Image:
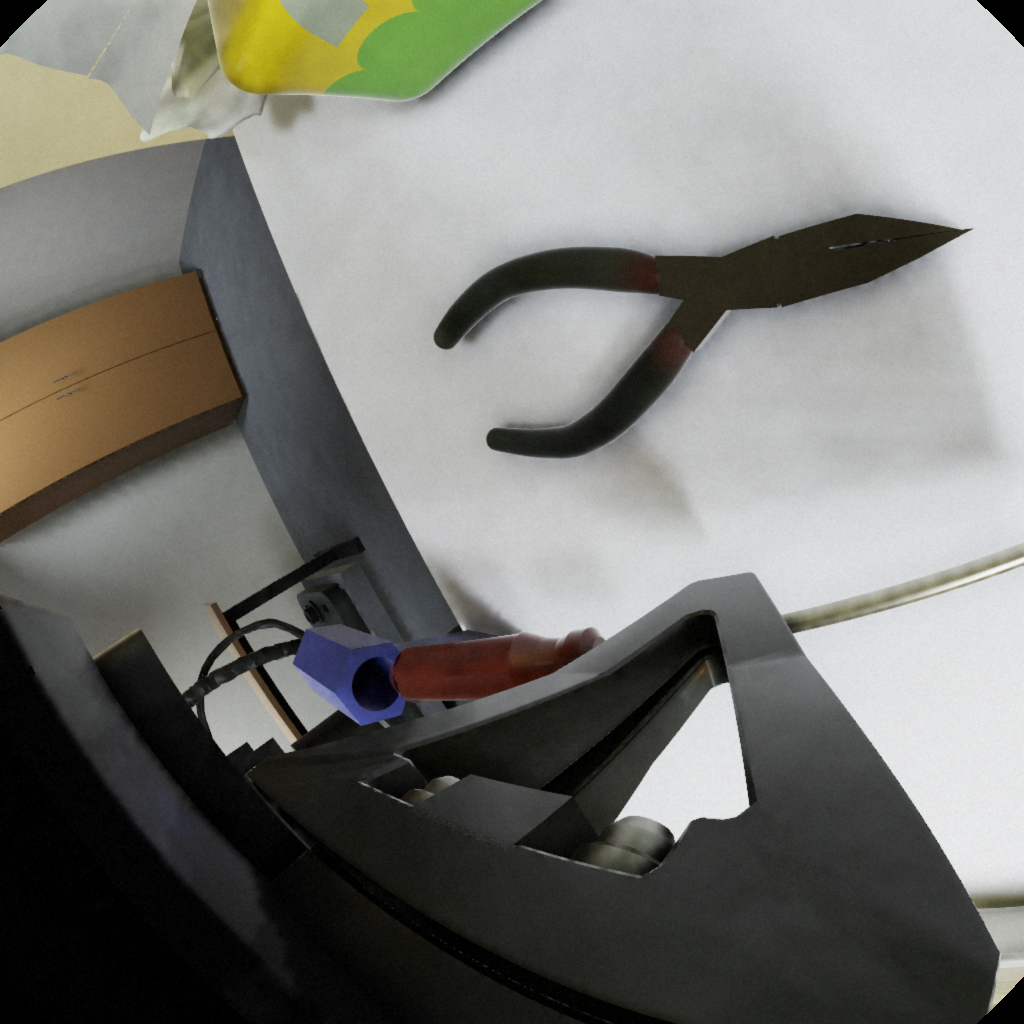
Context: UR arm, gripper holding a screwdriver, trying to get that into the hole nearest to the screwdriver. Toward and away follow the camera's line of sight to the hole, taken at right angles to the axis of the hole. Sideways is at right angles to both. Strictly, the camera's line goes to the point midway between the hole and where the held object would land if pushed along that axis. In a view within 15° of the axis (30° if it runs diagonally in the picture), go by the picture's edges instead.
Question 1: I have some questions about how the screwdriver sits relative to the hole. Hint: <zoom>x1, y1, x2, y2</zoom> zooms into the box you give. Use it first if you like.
<zoom>290, 560, 540, 810</zoom>
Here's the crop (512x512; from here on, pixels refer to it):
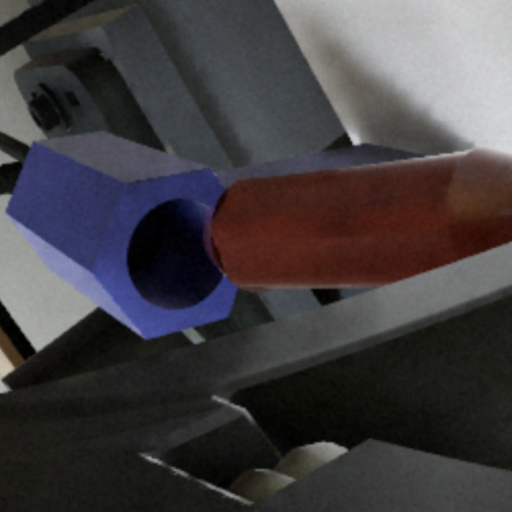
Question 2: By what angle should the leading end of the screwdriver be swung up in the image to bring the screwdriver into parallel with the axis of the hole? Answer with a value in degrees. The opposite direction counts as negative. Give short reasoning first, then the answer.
Leading end at [228, 236]
30 mm back along its center line: [397, 225]
If it were straight, that would be at [369, 292]
The difference has a component of 73.0 px up in the image
At about 8.96 px/mm, that's 73.0 / 8.96 = 8.1 mm
Its tail end leans asin(8.1 / 30) = 16° that way, so its leading end points down in the image
Answer: +16
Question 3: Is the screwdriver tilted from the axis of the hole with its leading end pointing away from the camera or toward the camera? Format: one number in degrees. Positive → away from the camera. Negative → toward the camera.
-2
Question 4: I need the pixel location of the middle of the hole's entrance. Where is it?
[179, 254]
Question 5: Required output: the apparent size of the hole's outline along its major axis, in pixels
113 px
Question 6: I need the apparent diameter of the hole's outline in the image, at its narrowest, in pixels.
100 px
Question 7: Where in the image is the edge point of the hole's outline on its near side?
[132, 233]
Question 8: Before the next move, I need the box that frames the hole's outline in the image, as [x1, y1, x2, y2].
[127, 198, 229, 309]
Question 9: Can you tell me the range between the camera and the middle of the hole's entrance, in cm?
14.2 cm
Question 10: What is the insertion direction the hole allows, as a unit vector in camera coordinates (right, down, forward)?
[-0.69, 0.07, 0.72]
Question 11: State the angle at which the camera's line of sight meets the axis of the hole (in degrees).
31 deg
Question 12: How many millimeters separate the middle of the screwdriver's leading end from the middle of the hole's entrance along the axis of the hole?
11.3 mm
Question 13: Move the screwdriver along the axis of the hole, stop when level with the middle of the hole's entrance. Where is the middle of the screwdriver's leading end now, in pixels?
[188, 219]
